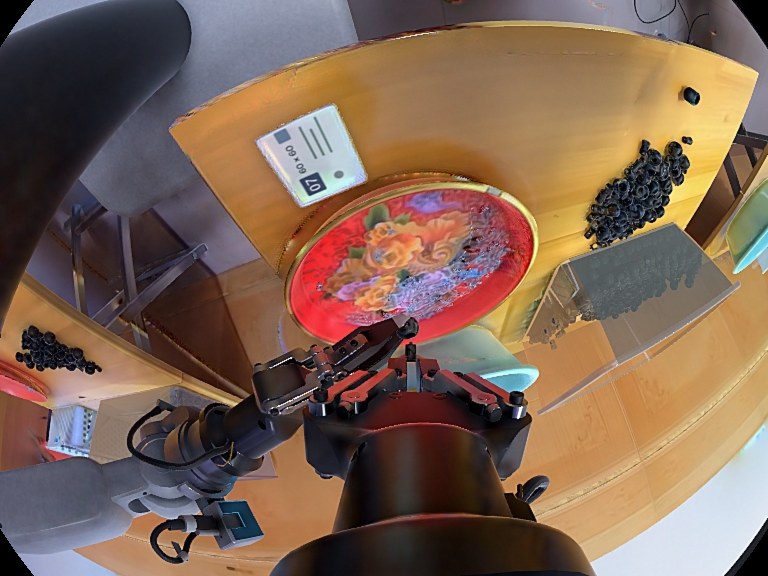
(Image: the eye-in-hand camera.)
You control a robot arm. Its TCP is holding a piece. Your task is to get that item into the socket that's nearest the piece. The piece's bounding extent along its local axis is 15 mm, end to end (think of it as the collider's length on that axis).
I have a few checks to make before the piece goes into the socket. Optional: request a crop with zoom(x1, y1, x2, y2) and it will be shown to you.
zoom(360, 300, 460, 400)
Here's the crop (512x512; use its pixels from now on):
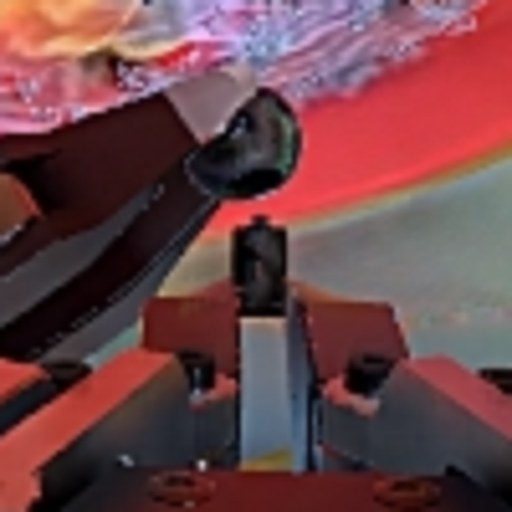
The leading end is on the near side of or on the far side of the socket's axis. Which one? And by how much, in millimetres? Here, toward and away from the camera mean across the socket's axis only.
2 mm to the far side
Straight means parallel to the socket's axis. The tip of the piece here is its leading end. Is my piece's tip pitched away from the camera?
No.
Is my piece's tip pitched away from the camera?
No.
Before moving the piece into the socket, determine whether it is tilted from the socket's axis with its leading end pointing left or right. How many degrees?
17° right
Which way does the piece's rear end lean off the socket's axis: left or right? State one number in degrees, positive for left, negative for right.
17
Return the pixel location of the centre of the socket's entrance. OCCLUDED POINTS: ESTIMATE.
(253, 183)
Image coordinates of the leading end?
(260, 215)
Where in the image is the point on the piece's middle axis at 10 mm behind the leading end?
(259, 283)
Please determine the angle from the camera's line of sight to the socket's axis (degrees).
66
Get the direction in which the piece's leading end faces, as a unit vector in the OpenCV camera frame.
[0.04, -0.95, 0.31]
